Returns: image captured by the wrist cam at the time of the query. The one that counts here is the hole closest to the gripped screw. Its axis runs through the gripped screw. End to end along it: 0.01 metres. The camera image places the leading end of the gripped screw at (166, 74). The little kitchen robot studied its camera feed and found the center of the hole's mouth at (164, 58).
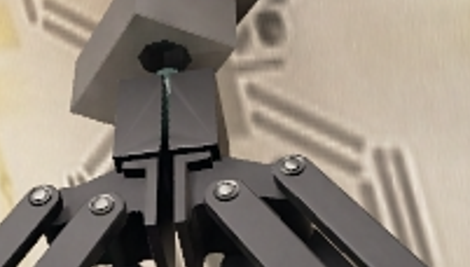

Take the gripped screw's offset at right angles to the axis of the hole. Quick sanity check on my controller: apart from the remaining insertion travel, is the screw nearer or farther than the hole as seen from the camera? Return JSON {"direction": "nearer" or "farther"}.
{"direction": "farther"}
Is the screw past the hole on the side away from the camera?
Yes
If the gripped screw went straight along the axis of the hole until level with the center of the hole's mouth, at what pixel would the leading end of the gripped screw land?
(167, 70)
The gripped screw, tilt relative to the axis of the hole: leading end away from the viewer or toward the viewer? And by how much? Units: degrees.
Unclear from this view: probably between 17.0 degrees toward and 12.0 degrees away. A closer look or another angle would help.
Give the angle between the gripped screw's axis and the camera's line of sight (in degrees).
53.7
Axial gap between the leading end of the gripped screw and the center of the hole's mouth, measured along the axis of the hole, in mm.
1.0 mm
